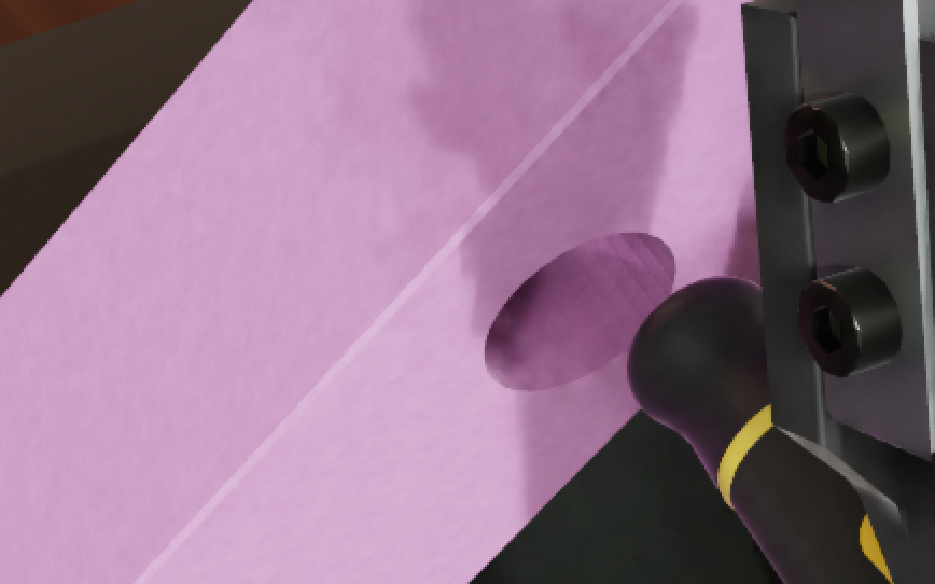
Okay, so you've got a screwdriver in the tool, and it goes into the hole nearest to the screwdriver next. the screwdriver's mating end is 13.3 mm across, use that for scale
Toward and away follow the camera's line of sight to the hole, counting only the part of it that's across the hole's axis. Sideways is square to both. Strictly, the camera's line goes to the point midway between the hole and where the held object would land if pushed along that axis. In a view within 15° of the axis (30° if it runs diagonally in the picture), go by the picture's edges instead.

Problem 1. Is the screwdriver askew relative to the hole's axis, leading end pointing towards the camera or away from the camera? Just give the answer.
away

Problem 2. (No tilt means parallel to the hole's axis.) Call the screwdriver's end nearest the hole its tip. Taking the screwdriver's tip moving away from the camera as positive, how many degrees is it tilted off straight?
3°

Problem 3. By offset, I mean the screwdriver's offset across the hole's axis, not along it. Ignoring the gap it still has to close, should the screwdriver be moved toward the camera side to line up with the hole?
No

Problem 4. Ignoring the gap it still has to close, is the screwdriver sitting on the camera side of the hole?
Yes

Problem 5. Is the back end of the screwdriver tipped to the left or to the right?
right

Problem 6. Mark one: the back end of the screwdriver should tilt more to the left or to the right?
left
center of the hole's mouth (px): (580, 313)
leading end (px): (683, 326)
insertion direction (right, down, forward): [-0.44, -0.66, 0.61]
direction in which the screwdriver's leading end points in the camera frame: [-0.46, -0.59, 0.66]
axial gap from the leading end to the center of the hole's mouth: 11.1 mm
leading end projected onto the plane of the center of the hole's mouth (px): (609, 228)
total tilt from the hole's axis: 5 deg
